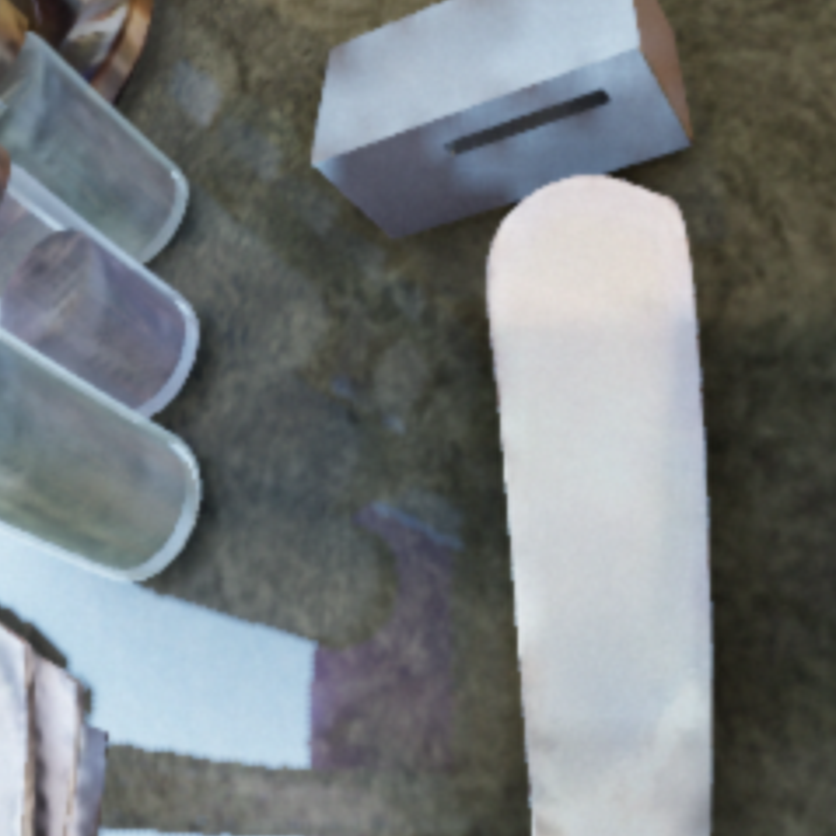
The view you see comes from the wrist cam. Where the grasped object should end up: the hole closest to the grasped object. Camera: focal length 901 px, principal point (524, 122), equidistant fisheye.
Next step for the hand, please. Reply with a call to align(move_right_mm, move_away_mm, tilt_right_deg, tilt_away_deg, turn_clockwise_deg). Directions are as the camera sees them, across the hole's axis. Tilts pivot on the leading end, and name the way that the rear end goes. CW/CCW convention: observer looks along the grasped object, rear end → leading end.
align(-11.8, 2.9, 0, 1, -21)
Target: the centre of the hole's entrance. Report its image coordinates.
(524, 123)
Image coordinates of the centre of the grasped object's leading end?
(583, 179)
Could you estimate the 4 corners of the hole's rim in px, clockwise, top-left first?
(441, 144), (603, 87), (612, 101), (451, 156)
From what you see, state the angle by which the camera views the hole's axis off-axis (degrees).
49°
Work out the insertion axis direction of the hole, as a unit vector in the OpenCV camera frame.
[-0.02, -0.75, 0.66]
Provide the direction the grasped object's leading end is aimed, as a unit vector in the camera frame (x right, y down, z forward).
[-0.02, -0.73, 0.68]
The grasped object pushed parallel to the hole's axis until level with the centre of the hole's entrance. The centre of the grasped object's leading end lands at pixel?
(578, 111)
